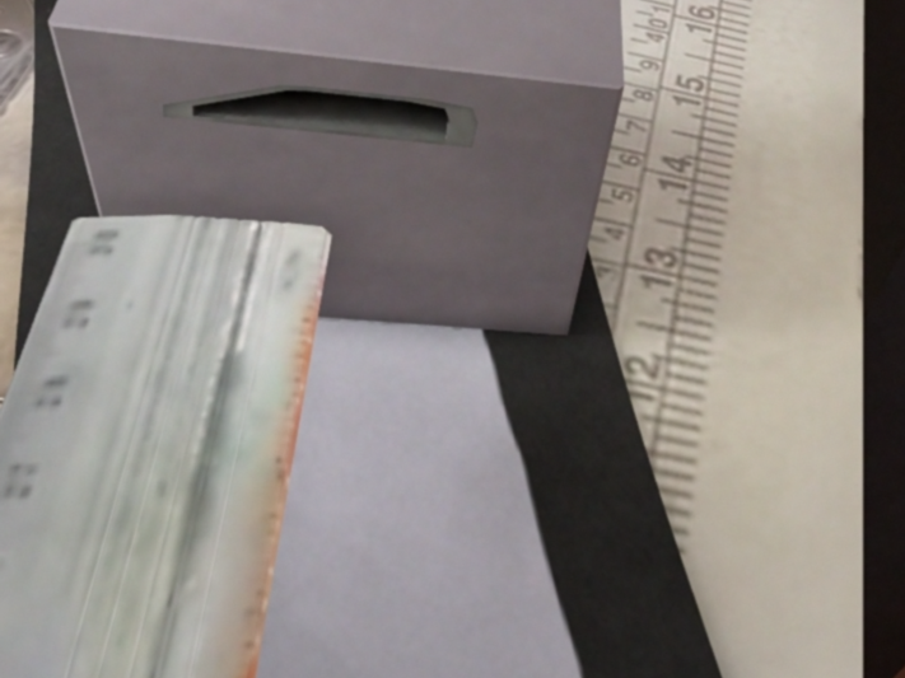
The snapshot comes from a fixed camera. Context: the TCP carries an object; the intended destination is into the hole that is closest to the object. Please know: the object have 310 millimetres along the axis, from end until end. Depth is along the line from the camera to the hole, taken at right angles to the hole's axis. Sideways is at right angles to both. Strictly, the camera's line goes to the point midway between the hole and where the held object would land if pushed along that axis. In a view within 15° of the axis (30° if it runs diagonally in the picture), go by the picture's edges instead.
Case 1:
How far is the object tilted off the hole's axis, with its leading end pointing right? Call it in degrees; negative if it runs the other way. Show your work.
Leading end at (204, 221)
50 mm back along its center line: (90, 640)
If it were straight, that would be at (87, 642)
The difference has a component of 1.9 px right
At about 12.13 px/mm, that's 1.9 / 12.13 = 0.2 mm
Its tail end leans asin(0.2 / 50) = 0° that way
So: 0
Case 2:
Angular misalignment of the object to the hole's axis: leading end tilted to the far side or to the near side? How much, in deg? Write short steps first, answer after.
Leading end at (204, 221)
50 mm back along its center line: (90, 640)
If it were straight, that would be at (87, 642)
The difference has a component of 2.1 px to the near side
At about 4.1 px/mm, that's 2.1 / 4.1 = 0.5 mm
Its tail end leans asin(0.5 / 50) = 1° that way, so its leading end points to the far side
So: Far side, 1 deg
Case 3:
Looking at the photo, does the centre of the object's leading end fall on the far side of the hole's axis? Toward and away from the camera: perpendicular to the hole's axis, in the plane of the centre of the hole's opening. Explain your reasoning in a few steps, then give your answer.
Leading end at (204, 221), hole at (322, 110)
Gap along the axis ≈ 23.8 mm
Pushed straight in, it lands at (242, 85)
Its miss has a component of 5.0 px to the near side
Scale that way ≈ 5.35 px/mm
Offset = 5.0 / 5.35 = 0.9 mm
So: No
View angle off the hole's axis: 45 deg
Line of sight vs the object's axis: 51 deg
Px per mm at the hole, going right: 7.7
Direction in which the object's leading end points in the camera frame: [-0.05, -0.76, 0.65]
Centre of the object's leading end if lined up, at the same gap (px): (294, 246)
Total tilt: 1 deg
